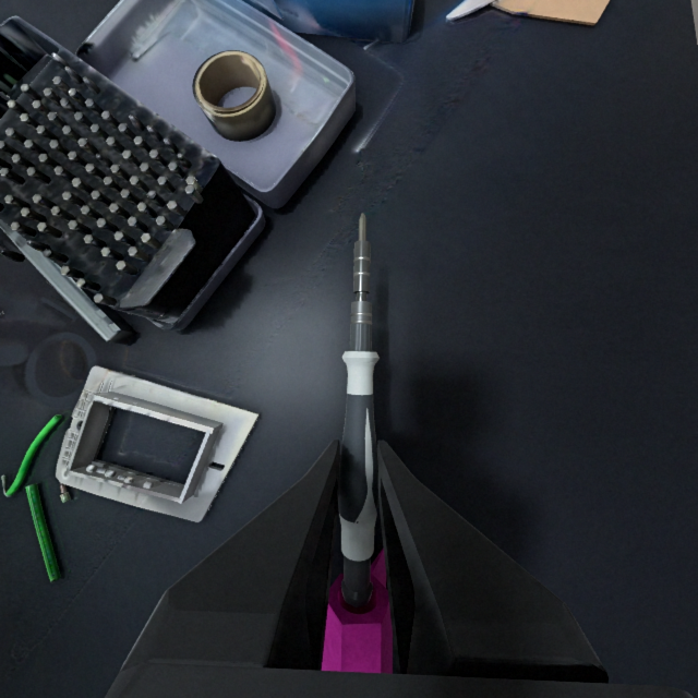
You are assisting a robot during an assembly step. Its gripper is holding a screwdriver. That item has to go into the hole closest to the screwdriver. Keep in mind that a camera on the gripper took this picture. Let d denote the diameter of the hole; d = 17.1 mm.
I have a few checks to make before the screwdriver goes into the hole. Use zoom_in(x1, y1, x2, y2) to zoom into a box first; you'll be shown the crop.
zoom_in(270, 460, 460, 650)
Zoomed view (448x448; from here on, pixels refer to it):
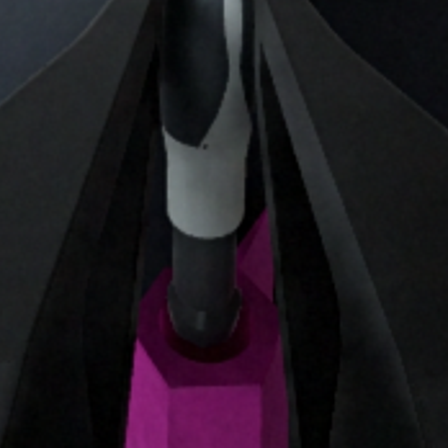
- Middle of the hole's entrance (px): (207, 319)
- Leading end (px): (203, 314)
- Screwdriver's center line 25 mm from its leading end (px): (206, 171)
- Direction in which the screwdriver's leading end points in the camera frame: [-0.02, 1.00, -0.03]
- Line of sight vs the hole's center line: 52.2°
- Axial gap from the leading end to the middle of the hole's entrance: 0.6 mm
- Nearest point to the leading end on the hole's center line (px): (207, 315)
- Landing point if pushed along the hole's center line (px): (203, 318)
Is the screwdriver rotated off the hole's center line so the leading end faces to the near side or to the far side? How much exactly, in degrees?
4.2° to the far side
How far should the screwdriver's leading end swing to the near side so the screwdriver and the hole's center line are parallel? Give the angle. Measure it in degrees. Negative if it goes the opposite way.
4.2
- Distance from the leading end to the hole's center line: 0.6 mm
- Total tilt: 4.2°
